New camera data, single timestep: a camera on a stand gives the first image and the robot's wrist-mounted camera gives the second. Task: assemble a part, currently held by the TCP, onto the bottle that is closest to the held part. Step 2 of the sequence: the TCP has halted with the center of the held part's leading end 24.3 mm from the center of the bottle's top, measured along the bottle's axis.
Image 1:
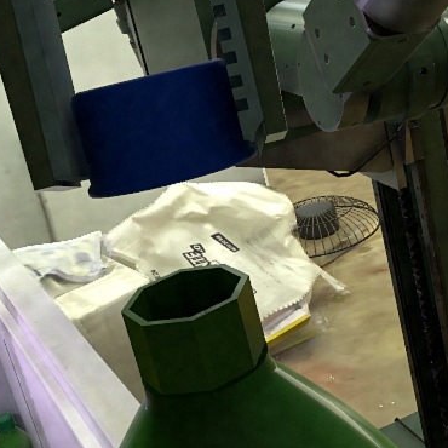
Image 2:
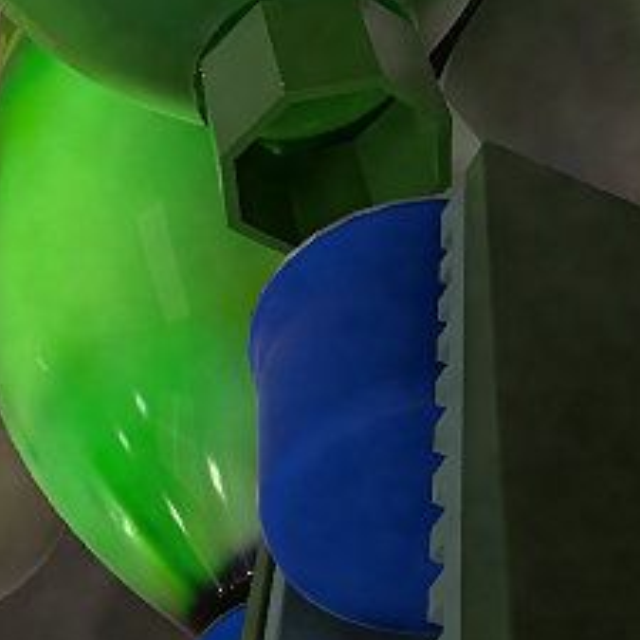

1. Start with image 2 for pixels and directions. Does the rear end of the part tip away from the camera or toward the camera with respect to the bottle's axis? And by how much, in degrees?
toward, 6°

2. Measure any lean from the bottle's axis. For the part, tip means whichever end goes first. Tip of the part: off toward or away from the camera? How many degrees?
Away, 6°
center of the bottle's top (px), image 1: (185, 293)
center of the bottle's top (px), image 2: (339, 172)
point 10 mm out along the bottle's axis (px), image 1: (172, 246)
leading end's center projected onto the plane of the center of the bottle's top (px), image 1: (206, 291)

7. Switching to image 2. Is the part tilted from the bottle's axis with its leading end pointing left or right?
right
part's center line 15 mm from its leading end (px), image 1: (153, 94)
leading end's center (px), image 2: (433, 336)

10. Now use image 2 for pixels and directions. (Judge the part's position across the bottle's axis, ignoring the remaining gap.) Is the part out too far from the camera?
No

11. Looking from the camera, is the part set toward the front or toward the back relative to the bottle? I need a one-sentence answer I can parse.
It is set toward the front.
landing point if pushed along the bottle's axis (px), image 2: (370, 145)
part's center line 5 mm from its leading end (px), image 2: (439, 382)
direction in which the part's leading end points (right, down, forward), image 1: [0.23, 0.96, 0.14]
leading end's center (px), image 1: (174, 173)
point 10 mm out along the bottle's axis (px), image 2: (360, 245)
